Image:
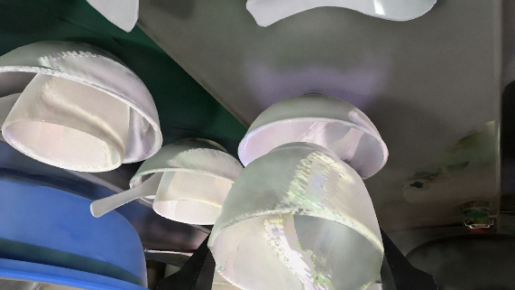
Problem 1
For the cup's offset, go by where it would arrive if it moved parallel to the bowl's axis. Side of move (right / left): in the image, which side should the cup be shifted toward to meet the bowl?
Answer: Right
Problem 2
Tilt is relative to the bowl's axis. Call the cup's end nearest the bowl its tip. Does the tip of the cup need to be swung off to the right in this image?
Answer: No.
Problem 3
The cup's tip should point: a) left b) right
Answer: a
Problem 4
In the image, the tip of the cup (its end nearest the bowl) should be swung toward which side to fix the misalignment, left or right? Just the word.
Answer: left
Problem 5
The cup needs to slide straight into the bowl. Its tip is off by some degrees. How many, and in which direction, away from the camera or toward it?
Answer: 18 degrees, away from the camera.
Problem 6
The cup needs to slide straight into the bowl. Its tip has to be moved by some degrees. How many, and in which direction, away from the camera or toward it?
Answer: 18 degrees, toward the camera.
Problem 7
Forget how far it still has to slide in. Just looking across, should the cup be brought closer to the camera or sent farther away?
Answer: farther away
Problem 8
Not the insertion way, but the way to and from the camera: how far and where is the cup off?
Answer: 34.3 mm too close to the camera
